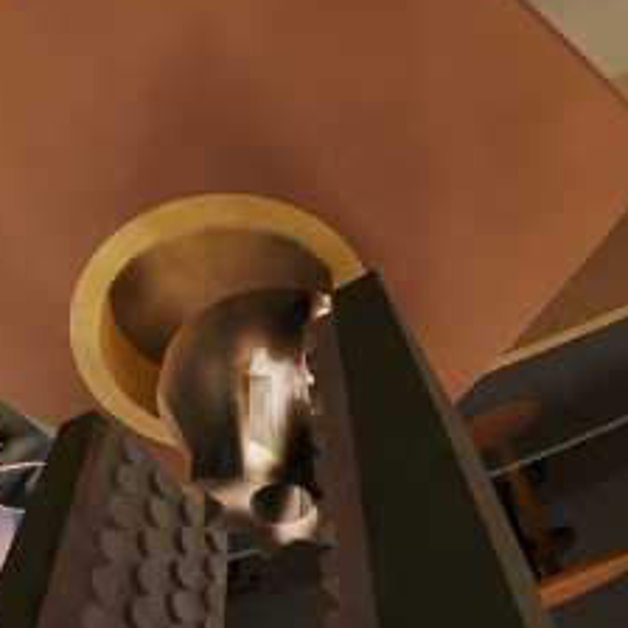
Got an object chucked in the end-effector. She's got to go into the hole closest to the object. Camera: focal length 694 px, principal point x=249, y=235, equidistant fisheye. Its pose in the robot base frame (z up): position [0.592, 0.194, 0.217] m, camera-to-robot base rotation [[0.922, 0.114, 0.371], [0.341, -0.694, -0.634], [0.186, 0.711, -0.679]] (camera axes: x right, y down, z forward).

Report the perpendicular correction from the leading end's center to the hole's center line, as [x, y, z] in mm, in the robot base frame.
[-6.7, 2.2, -2.3]
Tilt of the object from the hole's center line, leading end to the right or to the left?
right
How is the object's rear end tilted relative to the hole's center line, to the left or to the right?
left
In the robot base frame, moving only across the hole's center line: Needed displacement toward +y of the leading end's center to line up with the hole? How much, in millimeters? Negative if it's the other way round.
2
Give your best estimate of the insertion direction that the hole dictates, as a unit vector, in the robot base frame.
[0.22, -0.30, -0.93]
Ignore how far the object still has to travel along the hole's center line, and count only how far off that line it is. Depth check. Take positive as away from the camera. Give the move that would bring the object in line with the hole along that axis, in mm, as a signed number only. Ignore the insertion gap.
-5
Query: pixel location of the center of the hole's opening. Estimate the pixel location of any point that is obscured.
x=224, y=338
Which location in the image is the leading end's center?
x=278, y=388
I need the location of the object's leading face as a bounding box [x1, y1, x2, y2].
[161, 287, 394, 471]
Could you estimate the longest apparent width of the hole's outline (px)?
251 px
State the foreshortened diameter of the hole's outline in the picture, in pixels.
208 px
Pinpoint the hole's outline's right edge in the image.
x=349, y=321
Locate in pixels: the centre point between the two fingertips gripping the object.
x=265, y=458
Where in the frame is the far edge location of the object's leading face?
x=286, y=471
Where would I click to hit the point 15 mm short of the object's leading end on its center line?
x=279, y=482
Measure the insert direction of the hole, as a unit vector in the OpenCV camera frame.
[-0.07, -0.43, 0.90]
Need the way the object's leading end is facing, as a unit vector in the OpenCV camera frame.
[0.02, -0.43, 0.90]
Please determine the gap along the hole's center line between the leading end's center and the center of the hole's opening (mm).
4 mm
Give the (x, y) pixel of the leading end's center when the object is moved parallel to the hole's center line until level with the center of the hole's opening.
x=274, y=367
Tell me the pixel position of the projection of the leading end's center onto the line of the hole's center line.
x=225, y=359
